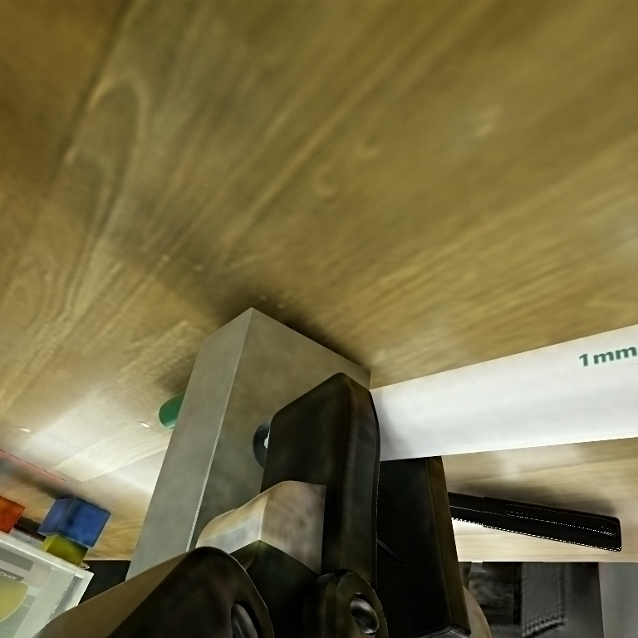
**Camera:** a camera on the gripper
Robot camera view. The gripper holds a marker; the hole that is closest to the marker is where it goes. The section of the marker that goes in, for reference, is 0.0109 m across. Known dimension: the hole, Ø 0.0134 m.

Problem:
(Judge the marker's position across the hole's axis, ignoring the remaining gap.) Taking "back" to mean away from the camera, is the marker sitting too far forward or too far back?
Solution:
too far forward

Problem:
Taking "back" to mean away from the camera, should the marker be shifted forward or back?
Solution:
back

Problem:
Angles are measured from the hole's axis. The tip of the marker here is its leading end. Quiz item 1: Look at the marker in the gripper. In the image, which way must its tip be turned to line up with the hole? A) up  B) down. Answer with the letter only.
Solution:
B

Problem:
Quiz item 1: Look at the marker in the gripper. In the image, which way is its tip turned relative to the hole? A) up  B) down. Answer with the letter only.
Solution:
A

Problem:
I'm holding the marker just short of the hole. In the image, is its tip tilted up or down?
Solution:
Up

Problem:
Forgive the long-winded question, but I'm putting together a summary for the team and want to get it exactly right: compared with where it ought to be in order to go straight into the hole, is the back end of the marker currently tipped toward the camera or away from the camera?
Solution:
Away

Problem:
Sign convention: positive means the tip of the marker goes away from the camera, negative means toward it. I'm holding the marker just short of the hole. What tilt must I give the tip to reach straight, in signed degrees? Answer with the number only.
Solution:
2

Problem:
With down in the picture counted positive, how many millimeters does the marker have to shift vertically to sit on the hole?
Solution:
1.2 mm

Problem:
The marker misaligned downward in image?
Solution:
No

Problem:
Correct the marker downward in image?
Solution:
Yes
